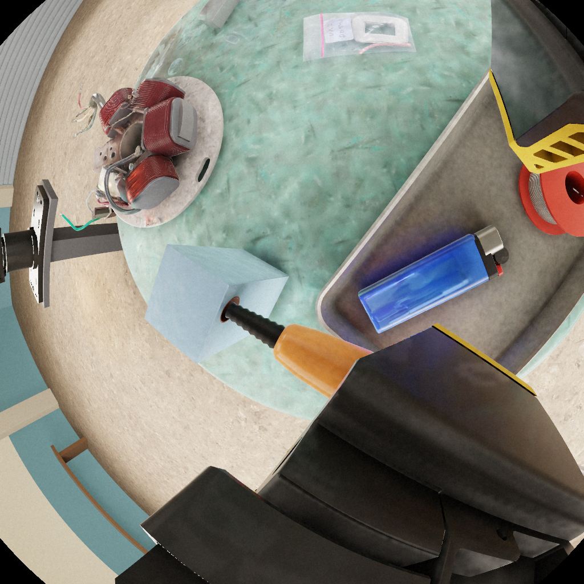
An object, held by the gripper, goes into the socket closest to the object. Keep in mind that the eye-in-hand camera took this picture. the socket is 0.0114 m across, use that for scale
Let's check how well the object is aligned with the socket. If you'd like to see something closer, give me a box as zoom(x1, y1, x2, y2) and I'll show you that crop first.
zoom(190, 270, 310, 390)
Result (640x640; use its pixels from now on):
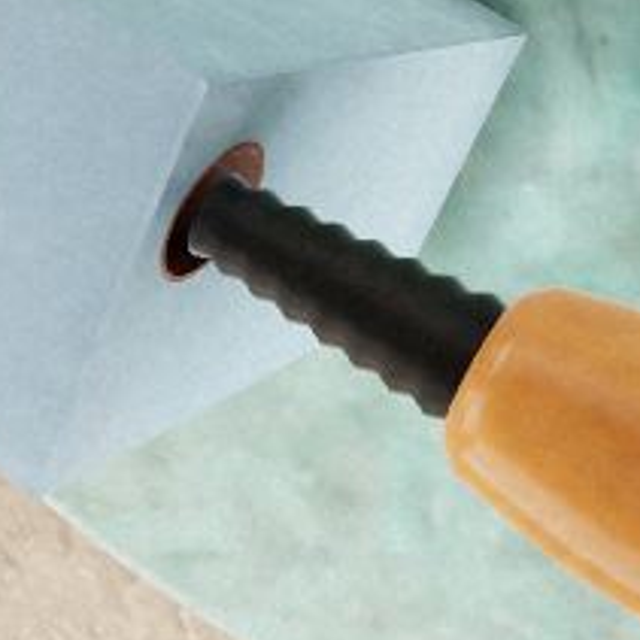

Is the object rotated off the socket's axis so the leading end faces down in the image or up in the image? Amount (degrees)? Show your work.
Leading end at [210, 210]
20 mm back along its center line: [442, 344]
If it were straight, that would be at [433, 358]
The difference has a component of 16.6 px up in the image
At about 14.26 px/mm, that's 16.6 / 14.26 = 1.2 mm
Its tail end leans asin(1.2 / 20) = 3° that way, so its leading end points down in the image
So: Down, 3°

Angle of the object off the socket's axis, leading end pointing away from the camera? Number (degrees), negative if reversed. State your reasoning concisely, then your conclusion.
Leading end at [210, 210]
20 mm back along its center line: [442, 344]
If it were straight, that would be at [433, 358]
The difference has a component of 0.4 px away from the camera
At about 2.83 px/mm, that's 0.4 / 2.83 = 0.1 mm
Its tail end leans asin(0.1 / 20) = 0° that way
So: 0

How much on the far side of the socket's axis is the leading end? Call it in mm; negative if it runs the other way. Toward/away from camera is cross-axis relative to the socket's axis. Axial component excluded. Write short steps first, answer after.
Leading end at [210, 210], socket at [213, 212]
Gap along the axis ≈ 1.1 mm
Pushed straight in, it lands at [199, 203]
Its miss has a component of 17.2 px toward the camera
Scale that way ≈ 5.08 px/mm
Offset = 17.2 / 5.08 = 3.4 mm
So: -3.4
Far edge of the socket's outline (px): [236, 227]
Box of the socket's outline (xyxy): [164, 147, 260, 276]
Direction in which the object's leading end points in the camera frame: [-0.87, -0.45, 0.20]
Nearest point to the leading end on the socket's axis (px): [224, 219]
